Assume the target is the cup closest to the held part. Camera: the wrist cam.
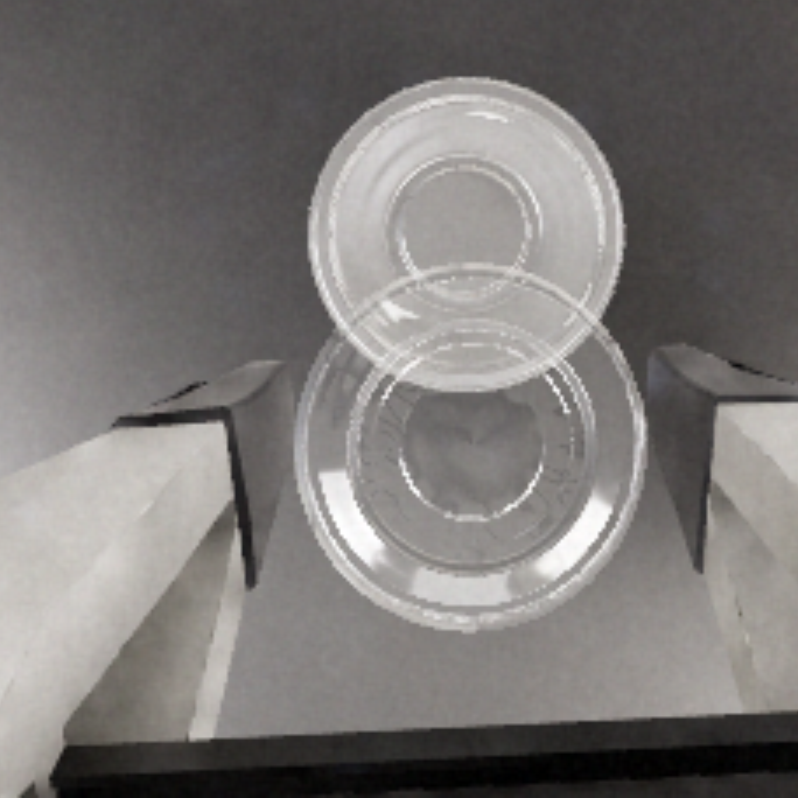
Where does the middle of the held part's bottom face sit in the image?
(471, 442)
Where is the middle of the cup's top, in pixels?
(467, 233)
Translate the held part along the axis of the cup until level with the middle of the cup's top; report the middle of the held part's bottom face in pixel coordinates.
(471, 436)
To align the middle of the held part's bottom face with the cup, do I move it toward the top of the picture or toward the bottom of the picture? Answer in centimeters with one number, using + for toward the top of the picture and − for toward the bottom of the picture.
2.79
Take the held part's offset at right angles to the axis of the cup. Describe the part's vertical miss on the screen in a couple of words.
Too far down
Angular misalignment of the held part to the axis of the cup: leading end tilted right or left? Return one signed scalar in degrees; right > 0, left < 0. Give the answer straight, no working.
1
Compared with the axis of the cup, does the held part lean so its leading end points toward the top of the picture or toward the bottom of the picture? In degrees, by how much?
down, 8°
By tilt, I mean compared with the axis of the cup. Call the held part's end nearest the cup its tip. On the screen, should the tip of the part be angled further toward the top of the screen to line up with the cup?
Yes
